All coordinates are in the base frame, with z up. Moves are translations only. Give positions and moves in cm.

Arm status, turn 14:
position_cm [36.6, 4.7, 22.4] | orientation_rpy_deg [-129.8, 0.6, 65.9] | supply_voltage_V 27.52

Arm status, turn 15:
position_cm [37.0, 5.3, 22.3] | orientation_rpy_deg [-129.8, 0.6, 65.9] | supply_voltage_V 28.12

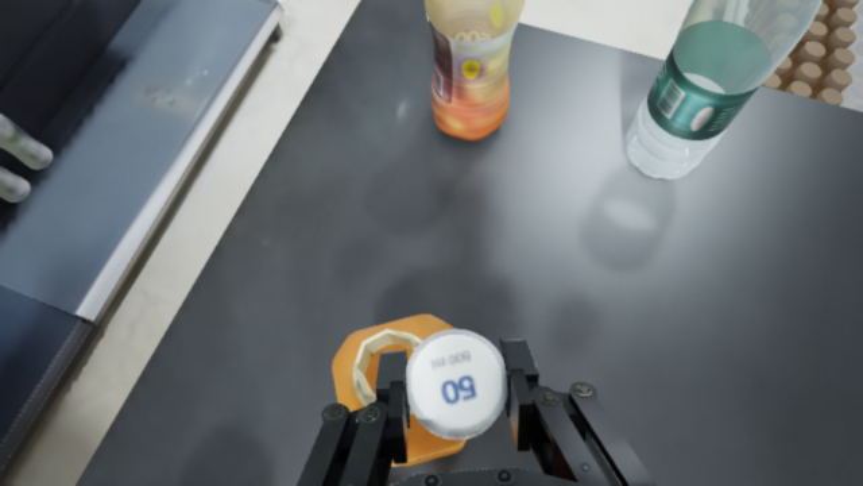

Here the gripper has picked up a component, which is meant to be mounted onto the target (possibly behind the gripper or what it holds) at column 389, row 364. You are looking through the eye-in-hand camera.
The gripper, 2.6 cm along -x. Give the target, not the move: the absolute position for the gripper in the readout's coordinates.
[34.4, 5.3, 22.3]
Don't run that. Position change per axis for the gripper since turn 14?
[0.4, 0.6, -0.1]
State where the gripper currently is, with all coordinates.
[37.0, 5.3, 22.3]
